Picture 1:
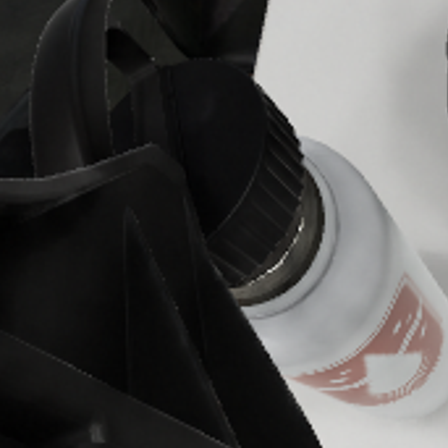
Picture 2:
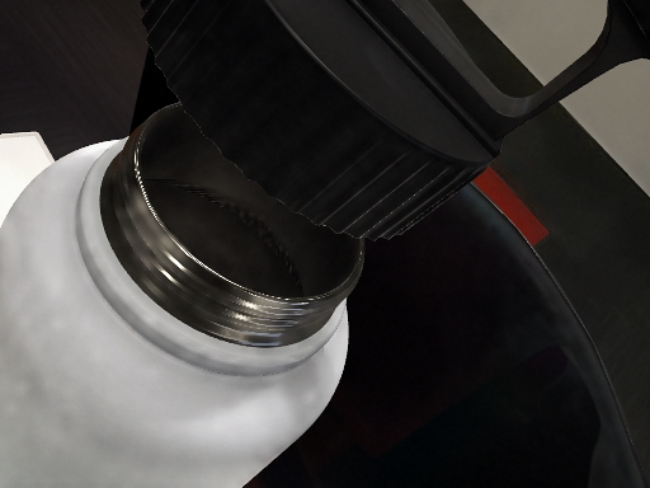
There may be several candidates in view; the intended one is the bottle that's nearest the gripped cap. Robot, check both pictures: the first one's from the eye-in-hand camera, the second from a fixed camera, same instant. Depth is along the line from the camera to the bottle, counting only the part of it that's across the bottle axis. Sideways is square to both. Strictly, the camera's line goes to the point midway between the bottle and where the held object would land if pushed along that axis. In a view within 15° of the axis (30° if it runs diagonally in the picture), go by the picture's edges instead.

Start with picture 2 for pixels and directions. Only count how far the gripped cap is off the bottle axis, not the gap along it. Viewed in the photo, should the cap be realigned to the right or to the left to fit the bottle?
Right

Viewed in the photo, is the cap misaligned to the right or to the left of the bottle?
Left

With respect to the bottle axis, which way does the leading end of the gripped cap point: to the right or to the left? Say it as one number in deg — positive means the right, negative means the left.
-8

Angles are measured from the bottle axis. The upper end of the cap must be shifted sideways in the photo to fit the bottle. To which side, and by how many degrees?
Left, 8°

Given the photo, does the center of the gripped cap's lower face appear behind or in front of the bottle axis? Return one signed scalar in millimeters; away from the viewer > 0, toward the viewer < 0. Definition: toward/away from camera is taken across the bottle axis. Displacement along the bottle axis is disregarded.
-3.1

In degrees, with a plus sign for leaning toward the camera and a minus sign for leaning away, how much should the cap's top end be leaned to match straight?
+5°

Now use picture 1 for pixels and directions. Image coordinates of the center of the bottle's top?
[225, 206]

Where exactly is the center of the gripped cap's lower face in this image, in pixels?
[203, 188]

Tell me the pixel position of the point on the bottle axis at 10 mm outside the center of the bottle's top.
[213, 196]

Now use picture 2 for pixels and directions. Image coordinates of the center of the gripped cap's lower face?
[293, 96]

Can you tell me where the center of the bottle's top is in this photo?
[258, 193]

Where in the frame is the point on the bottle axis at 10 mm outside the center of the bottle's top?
[280, 163]

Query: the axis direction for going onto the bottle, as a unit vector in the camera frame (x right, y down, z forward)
[-0.53, 0.59, 0.61]

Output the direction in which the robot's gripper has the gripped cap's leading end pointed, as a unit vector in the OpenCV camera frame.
[-0.65, 0.56, 0.52]

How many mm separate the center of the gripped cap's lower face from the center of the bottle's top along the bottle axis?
27.0 mm

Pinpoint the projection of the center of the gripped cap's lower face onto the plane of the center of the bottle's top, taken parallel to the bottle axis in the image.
[231, 184]

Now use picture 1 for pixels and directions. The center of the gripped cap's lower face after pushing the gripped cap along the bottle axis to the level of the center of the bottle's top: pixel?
[238, 217]
